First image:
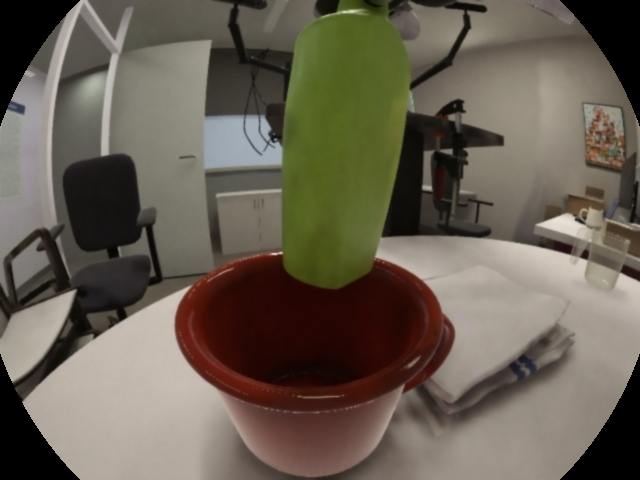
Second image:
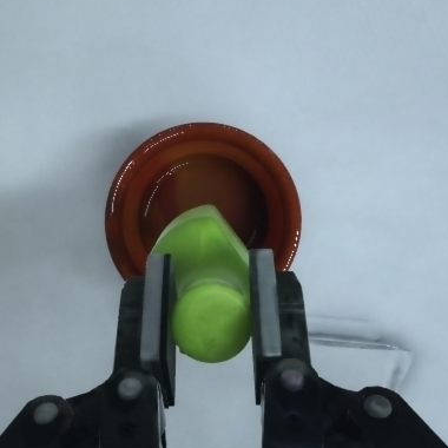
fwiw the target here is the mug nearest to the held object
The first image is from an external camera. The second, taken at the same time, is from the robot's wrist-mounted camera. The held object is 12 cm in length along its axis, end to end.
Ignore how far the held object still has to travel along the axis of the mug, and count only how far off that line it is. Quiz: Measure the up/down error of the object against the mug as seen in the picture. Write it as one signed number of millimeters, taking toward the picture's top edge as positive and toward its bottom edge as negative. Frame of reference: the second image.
-8.5 mm
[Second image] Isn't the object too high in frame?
No
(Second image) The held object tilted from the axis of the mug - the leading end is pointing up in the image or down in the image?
Up
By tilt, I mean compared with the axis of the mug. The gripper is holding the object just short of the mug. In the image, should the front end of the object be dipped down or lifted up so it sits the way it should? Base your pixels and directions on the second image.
down
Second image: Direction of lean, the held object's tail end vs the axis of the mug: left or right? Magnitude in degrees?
Left, 1°
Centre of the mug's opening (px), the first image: (307,290)
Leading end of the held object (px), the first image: (329,269)
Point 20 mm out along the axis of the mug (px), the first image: (307,234)
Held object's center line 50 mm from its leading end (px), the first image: (349,125)
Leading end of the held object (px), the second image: (210,241)
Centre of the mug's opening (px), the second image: (202,222)
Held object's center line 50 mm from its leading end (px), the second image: (210,264)
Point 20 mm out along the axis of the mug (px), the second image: (202,222)
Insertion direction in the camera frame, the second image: [0.03, -0.06, 1.00]
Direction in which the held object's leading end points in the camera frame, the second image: [0.04, -0.18, 0.98]
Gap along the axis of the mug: 5.6 mm
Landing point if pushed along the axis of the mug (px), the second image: (210,240)
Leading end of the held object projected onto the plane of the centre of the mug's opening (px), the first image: (328,283)
